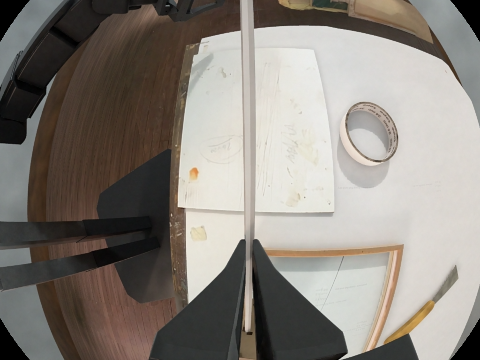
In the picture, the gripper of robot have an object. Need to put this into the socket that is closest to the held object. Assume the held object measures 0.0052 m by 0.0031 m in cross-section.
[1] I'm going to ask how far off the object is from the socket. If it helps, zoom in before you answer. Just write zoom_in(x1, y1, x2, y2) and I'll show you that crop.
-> zoom_in(210, 260, 310, 360)
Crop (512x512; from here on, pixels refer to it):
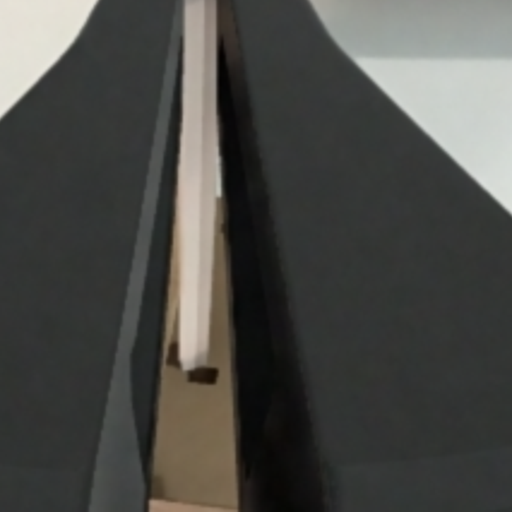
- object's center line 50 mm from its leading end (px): [196, 258]
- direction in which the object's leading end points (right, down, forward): [0.02, 0.92, 0.39]
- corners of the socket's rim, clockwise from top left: [188, 364], [219, 368], [216, 385], [185, 381]
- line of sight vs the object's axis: 22°

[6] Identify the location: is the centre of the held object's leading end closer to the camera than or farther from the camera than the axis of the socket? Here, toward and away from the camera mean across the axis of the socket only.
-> farther

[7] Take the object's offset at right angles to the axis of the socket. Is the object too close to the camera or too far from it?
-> Too far

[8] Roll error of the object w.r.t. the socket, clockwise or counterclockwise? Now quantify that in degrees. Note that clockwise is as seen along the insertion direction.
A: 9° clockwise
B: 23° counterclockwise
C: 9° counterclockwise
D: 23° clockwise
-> B

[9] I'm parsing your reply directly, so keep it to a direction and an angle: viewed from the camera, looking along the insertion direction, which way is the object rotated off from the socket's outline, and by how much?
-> counterclockwise 23°
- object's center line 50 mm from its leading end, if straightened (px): [195, 262]
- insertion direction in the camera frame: [0.02, 0.92, 0.40]
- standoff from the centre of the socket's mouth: 0.1 mm

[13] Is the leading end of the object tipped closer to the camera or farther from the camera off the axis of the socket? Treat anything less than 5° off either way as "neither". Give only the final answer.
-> neither
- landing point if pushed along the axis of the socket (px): [193, 362]

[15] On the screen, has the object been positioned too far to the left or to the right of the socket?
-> It has been positioned too far to the left.

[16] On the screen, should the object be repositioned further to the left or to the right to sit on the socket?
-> It should be repositioned further to the right.
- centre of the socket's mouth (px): [202, 375]
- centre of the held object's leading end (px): [193, 362]
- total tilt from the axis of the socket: 1°
